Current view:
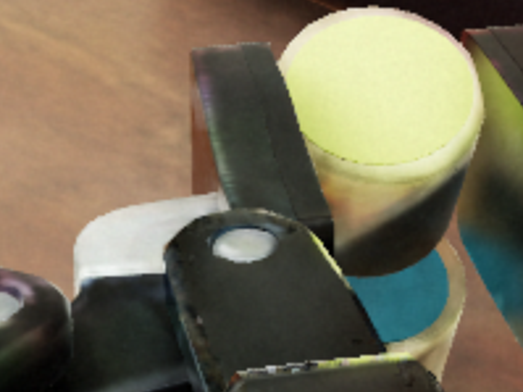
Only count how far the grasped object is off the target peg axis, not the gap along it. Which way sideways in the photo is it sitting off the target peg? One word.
left

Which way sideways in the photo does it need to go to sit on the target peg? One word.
right

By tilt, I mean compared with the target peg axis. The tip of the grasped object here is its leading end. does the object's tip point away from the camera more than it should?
yes

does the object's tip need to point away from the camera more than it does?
no

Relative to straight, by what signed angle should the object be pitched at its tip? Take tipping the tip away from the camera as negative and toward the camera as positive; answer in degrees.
+10°
